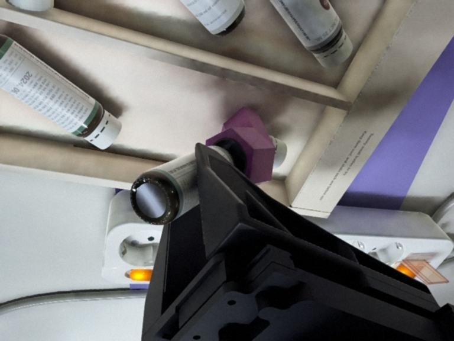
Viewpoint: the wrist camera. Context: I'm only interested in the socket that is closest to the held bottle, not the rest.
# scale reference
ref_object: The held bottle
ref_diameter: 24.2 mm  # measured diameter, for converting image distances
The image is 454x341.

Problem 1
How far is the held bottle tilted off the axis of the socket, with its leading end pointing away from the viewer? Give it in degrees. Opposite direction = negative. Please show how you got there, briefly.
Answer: Leading end at (222, 163)
50 mm back along its center line: (175, 187)
If it were straight, that would be at (158, 169)
The difference has a component of 12.6 px toward the viewer
At about 1.54 px/mm, that's 12.6 / 1.54 = 8.2 mm
Its rear end leans asin(8.2 / 50) = 9° that way, so its leading end points away from the viewer
Answer: 9

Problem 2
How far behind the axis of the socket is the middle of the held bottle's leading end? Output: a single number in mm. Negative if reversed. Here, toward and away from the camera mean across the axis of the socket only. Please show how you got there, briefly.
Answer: Leading end at (222, 163), socket at (226, 161)
Gap along the axis ≈ 3.9 mm
Pushed straight in, it lands at (226, 162)
Its miss has a component of 0.6 px away from the viewer
Scale that way ≈ 1.38 px/mm
Offset = 0.6 / 1.38 = 0.4 mm
Answer: 0.4

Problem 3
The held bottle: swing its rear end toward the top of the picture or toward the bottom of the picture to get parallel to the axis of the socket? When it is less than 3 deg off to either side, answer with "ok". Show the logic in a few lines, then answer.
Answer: Leading end at (222, 163)
50 mm back along its center line: (175, 187)
If it were straight, that would be at (158, 169)
The difference has a component of 19.3 px toward the bottom of the picture
At about 2.15 px/mm, that's 19.3 / 2.15 = 9.0 mm
Its rear end leans asin(9.0 / 50) = 10° that way, so its leading end points toward the top of the picture
Answer: up
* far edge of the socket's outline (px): (209, 163)
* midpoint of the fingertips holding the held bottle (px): (195, 164)
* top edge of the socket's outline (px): (224, 139)
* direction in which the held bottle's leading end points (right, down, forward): [0.42, -0.24, 0.88]
